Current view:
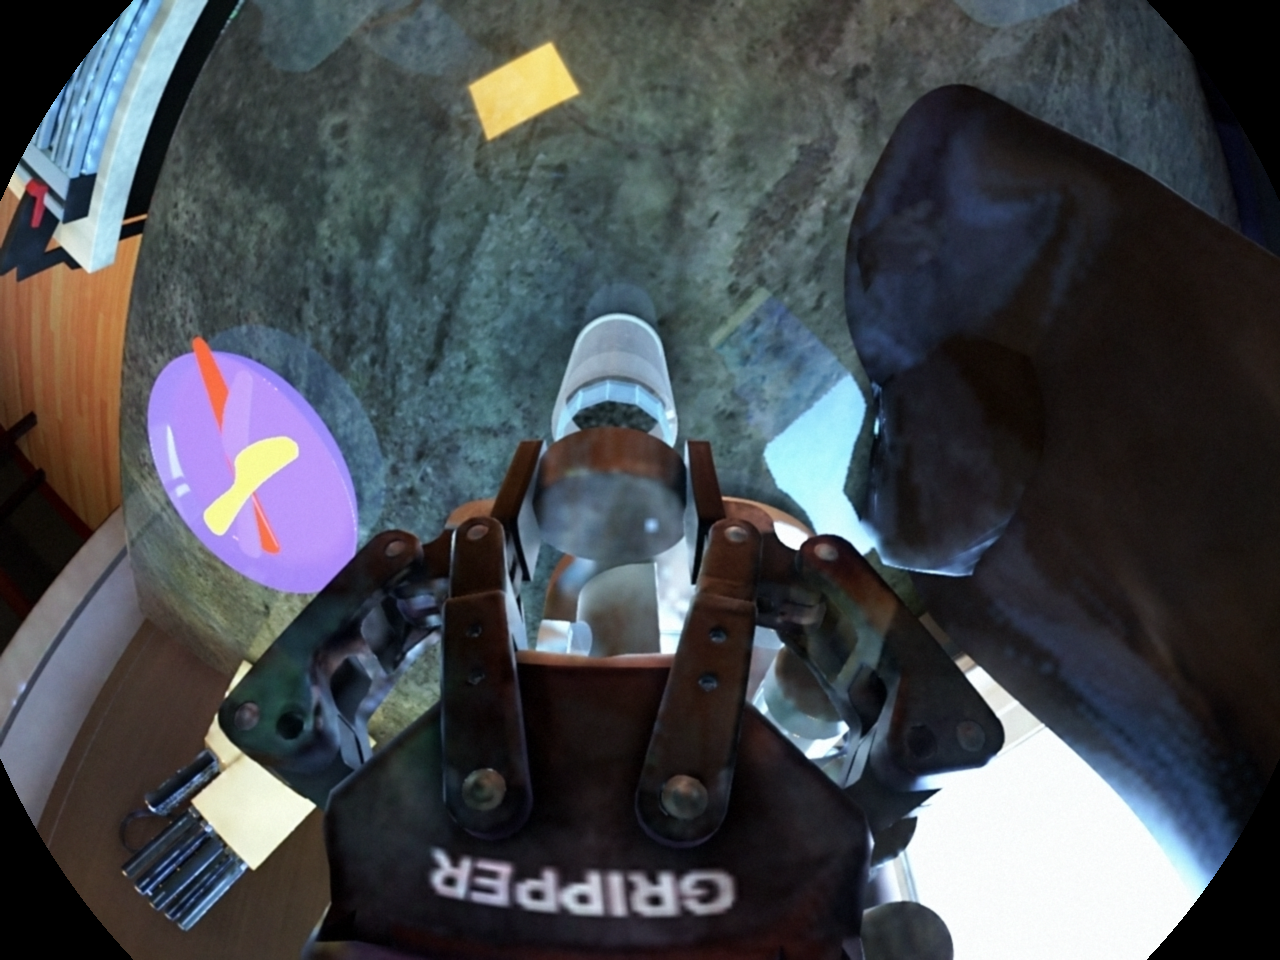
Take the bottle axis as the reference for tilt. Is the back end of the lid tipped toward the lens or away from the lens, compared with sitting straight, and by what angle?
Away from the lens, 17°
